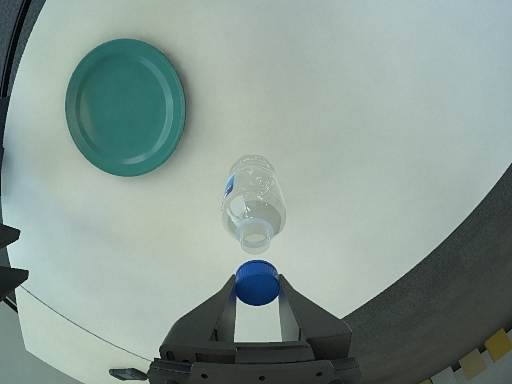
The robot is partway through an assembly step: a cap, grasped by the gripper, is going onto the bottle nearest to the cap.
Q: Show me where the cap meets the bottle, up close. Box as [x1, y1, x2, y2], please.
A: [190, 200, 300, 310]
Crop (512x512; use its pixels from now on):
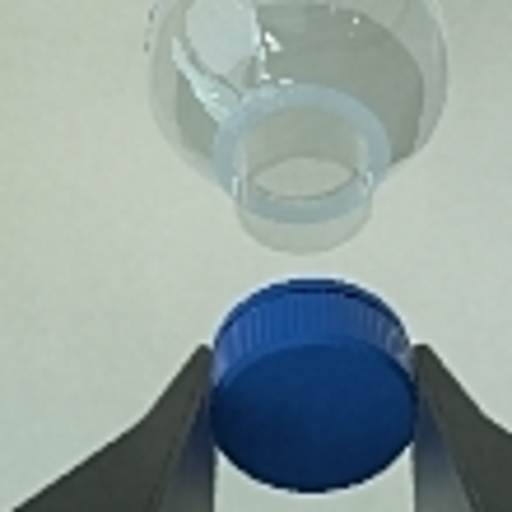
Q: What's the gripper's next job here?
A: Swing the cap's tail end 12.4 degrees farther from the camera, pivoting on its leading end. Move the cap 3.2 mm closer to the camera. Then slide it straight on.
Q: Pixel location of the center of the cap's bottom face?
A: (310, 359)
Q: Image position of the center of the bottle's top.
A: (303, 204)
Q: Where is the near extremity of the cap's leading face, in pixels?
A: (306, 276)
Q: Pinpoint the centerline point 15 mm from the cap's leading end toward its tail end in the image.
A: (314, 421)
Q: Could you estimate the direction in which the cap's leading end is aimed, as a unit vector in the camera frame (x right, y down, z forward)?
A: [-0.03, -0.28, 0.96]
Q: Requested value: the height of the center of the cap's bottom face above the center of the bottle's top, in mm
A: 32.7 mm
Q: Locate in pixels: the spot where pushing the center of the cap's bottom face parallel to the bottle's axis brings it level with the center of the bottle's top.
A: (304, 218)
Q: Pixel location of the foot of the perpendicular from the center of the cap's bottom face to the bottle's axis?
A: (310, 345)
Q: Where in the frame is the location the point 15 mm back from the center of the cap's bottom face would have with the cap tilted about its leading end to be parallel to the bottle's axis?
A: (314, 437)
